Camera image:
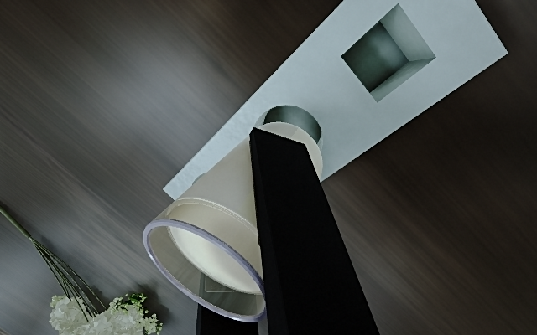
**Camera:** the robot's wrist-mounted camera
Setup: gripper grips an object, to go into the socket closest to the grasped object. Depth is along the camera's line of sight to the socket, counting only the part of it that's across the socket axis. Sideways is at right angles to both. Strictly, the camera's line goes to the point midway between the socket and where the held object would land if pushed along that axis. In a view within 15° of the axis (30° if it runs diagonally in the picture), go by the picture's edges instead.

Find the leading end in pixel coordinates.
(283,158)
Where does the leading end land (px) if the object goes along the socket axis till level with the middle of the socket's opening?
(287,147)
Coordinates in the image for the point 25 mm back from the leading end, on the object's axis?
(268,180)
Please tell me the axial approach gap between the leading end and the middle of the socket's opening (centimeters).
2.24 cm
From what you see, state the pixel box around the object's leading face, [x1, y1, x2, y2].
[248, 121, 322, 190]
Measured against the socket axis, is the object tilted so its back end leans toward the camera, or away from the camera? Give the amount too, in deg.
away, 14°
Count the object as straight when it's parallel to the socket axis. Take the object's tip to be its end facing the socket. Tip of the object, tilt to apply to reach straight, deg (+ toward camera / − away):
-14°
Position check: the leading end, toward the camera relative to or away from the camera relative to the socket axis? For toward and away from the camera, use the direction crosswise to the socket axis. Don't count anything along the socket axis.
away
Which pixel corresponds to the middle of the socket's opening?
(286,141)
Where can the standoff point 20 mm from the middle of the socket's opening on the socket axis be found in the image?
(282,150)
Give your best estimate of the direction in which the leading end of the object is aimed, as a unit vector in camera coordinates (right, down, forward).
[0.39, -0.52, 0.76]
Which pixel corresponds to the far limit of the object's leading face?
(272,185)
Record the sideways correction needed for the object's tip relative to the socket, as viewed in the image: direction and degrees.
Left, 7°
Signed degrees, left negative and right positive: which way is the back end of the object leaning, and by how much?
-7°
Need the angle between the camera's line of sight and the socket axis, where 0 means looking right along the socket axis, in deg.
17°
